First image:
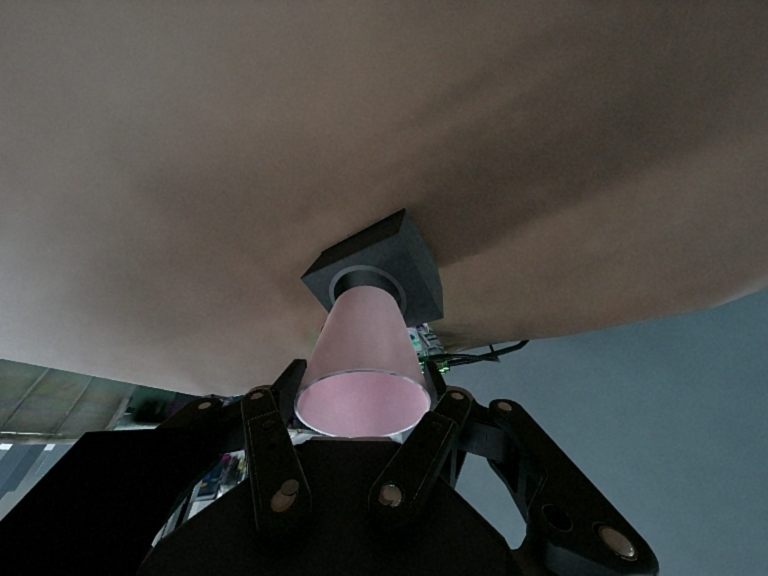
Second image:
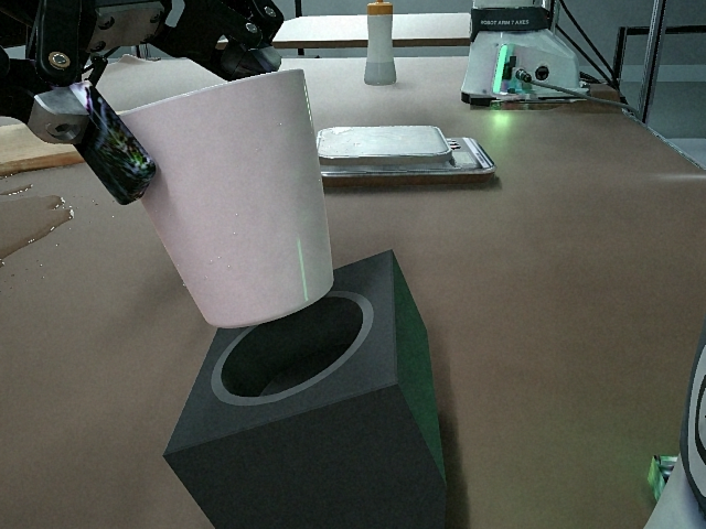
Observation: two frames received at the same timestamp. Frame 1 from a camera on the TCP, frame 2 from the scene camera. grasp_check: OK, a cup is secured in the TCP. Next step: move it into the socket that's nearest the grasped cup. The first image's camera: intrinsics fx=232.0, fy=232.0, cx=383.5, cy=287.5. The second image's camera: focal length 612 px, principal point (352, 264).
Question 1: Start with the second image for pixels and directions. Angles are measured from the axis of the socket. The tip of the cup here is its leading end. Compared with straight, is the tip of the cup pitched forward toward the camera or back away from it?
The tip is pitched forward toward the camera.
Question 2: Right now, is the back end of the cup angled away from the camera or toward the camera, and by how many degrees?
Away from the camera, 7 degrees
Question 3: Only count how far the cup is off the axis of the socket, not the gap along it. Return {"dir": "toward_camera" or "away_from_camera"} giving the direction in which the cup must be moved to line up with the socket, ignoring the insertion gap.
{"dir": "toward_camera"}
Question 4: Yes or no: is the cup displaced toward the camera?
No
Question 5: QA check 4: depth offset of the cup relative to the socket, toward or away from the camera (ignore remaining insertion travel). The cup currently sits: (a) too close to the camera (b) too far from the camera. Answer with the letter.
b
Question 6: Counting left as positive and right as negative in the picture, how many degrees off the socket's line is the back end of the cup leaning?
-10°
